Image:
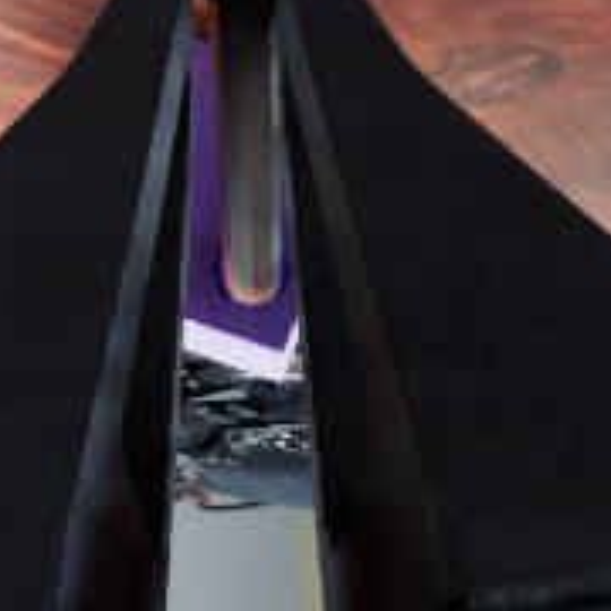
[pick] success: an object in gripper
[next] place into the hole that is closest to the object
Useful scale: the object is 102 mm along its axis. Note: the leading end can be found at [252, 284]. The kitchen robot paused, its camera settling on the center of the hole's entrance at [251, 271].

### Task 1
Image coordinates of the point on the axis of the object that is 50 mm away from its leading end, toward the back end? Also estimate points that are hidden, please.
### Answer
[244, 54]
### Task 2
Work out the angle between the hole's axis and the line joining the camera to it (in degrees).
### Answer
13°
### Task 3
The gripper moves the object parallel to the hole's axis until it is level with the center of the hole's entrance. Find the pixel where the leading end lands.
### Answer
[253, 289]
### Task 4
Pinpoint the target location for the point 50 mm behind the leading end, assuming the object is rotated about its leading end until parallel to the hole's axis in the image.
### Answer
[245, 185]
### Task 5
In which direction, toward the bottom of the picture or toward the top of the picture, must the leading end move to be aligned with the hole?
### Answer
Up
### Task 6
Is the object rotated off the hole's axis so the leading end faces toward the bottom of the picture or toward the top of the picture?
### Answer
Down
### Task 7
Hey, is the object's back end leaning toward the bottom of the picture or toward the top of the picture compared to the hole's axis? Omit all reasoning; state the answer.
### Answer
Up
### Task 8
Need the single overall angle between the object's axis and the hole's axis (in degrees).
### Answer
20°
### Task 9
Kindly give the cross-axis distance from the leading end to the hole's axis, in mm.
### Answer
2.9 mm
